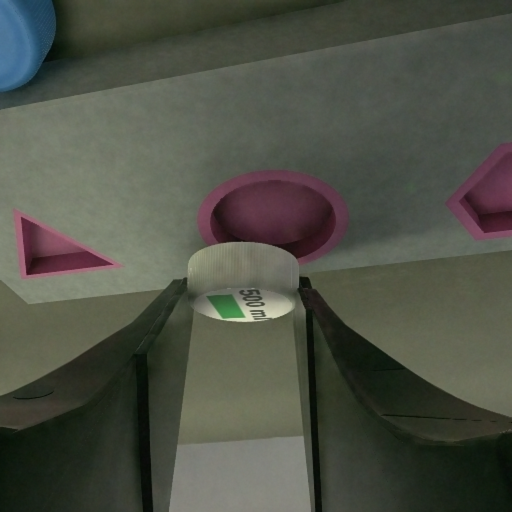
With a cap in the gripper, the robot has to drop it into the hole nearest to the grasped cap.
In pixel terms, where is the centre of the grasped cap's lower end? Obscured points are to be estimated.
(243, 267)
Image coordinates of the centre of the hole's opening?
(272, 225)
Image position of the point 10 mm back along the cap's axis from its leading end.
(243, 298)
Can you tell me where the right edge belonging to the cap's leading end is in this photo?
(298, 267)
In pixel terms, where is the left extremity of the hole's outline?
(210, 225)
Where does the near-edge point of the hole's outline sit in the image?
(274, 180)
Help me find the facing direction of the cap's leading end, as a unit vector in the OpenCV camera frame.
[0.00, -0.90, 0.43]
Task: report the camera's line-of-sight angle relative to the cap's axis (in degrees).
66
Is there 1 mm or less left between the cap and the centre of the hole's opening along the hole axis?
no
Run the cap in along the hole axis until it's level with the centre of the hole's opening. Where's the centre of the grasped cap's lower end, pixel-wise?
(244, 240)
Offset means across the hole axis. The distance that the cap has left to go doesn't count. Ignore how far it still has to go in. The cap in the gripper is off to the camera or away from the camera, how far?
Away from the camera, 7 mm.
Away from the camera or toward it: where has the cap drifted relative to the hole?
Away from it
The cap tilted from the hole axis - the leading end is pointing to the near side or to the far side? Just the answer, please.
near side
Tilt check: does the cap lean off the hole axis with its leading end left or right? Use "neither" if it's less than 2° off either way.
neither
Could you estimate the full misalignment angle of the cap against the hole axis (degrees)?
11
